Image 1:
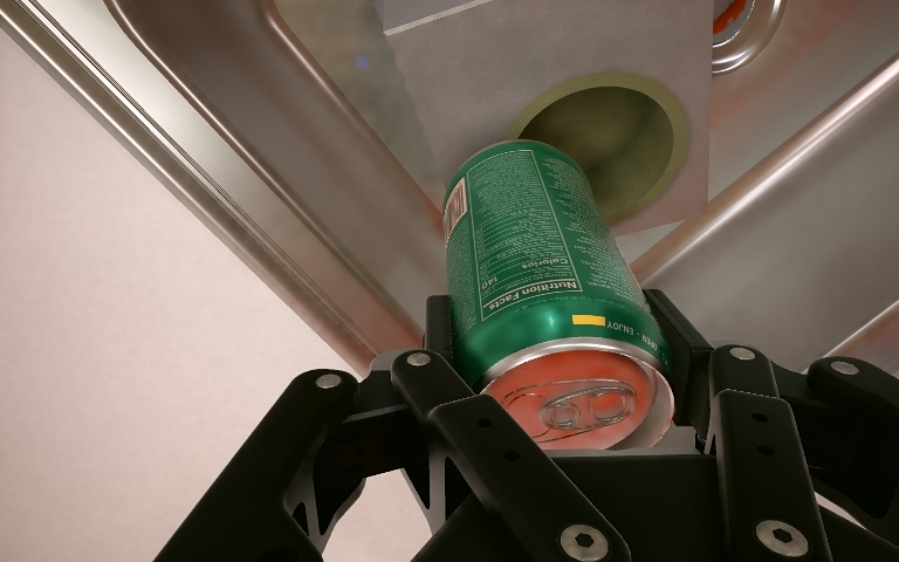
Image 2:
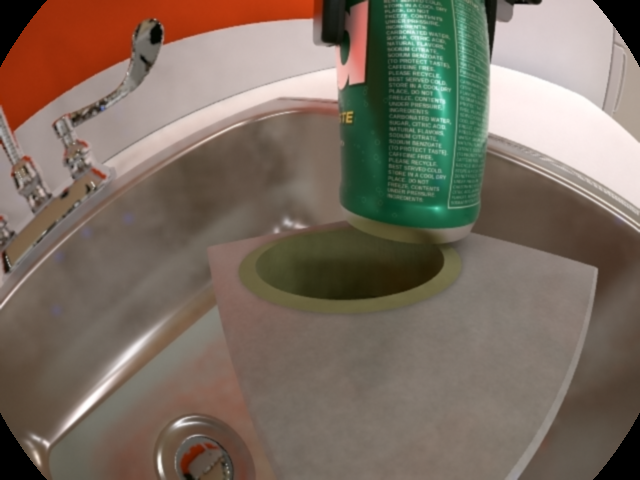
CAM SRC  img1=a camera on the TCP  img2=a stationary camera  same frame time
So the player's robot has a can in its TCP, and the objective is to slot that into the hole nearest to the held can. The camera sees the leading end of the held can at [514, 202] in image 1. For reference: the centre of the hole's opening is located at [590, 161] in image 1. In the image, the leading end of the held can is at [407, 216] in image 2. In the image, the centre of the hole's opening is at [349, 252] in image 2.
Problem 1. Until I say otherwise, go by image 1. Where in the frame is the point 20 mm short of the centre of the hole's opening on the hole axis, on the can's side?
[603, 195]

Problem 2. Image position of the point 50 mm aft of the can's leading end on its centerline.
[534, 285]

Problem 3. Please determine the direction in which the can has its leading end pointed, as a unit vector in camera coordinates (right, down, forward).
[-0.04, -0.62, 0.79]

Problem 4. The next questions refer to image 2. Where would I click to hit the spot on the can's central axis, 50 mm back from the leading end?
[414, 85]

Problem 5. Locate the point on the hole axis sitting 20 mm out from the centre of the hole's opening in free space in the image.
[346, 190]

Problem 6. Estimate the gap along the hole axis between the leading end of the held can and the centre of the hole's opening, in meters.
0.0072 m

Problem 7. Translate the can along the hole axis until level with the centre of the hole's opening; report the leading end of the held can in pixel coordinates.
[407, 233]

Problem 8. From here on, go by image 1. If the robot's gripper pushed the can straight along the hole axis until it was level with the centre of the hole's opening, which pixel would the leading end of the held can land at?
[512, 190]

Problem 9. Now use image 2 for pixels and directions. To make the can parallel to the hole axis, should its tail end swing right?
no

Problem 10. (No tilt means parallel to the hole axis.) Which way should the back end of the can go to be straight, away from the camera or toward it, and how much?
Away from the camera, 8.2 degrees.

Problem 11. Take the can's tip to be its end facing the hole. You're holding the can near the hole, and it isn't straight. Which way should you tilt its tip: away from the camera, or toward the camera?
toward

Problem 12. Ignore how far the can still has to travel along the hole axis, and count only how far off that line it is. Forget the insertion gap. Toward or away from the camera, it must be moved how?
Toward the camera

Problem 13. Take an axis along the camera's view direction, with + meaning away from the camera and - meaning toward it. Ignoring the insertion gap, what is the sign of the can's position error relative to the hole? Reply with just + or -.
+
